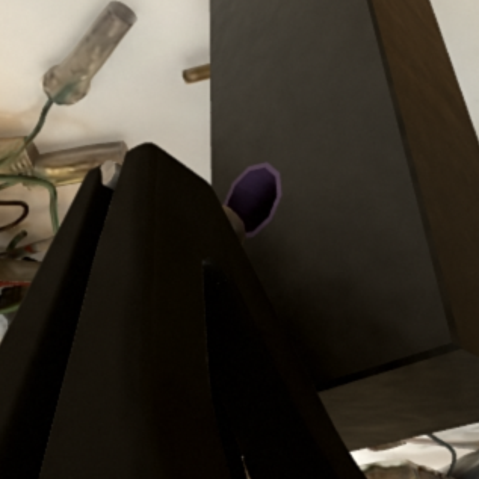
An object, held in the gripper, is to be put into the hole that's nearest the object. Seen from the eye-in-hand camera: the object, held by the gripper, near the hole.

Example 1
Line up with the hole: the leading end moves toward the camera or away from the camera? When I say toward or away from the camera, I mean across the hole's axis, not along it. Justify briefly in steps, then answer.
Leading end at (234, 237), hole at (251, 200)
Gap along the axis ≈ 2.7 mm
Pushed straight in, it lands at (248, 243)
Its miss has a component of 16.1 px toward the camera
Scale that way ≈ 4.33 px/mm
Offset = 16.1 / 4.33 = 3.7 mm
Answer: away
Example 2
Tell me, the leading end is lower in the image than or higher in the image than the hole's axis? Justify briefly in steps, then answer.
Leading end at (234, 237), hole at (251, 200)
Gap along the axis ≈ 2.7 mm
Pushed straight in, it lands at (248, 243)
Its miss has a component of 40.0 px down in the image
Scale that way ≈ 6.86 px/mm
Offset = 40.0 / 6.86 = 5.8 mm
Answer: lower
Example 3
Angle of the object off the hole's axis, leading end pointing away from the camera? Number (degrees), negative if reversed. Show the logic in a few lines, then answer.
If it were straight, the object would be seen about 52° from end-on
It's seen about 40° from end-on
Its rear end leans 52 - 40 = 12° toward the camera, so its leading end points away from the camera
Answer: 12
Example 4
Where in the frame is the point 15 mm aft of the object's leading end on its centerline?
(166, 203)
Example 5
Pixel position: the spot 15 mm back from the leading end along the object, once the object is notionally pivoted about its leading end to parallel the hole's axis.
(153, 196)
